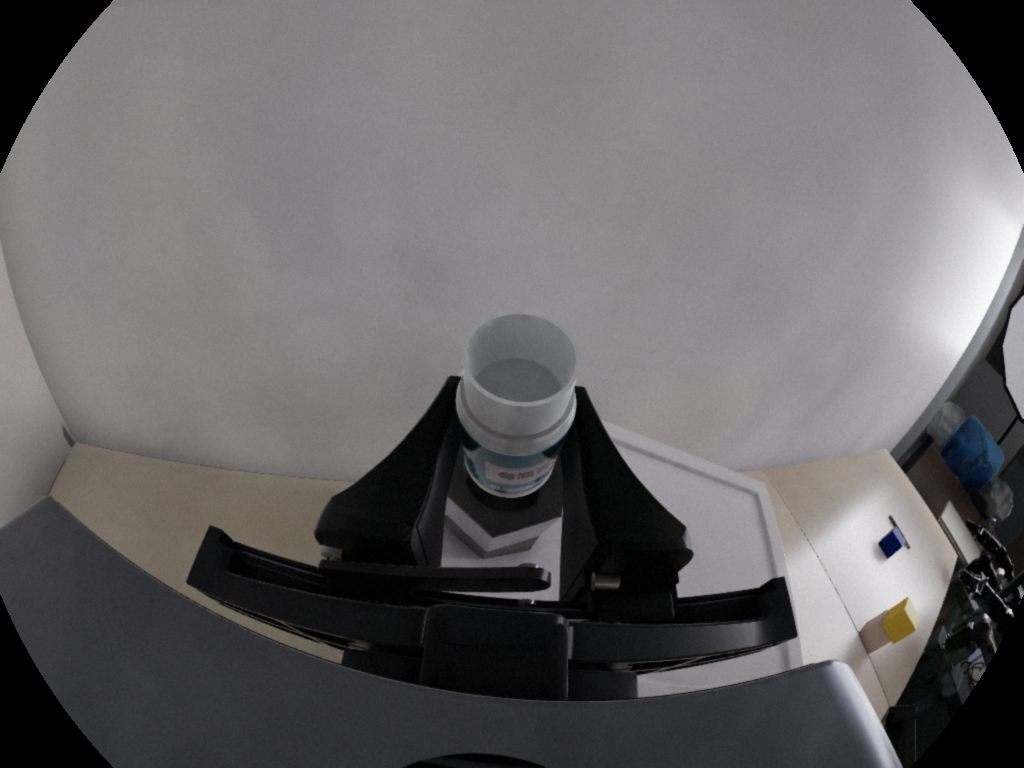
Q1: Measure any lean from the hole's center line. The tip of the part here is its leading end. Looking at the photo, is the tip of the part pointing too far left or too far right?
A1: It's pointing too far right.
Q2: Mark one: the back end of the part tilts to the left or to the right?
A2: left
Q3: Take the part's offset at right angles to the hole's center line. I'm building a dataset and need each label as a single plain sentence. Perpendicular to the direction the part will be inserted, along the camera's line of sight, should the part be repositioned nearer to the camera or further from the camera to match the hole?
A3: It should be repositioned further from the camera.
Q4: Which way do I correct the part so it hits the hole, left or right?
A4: right
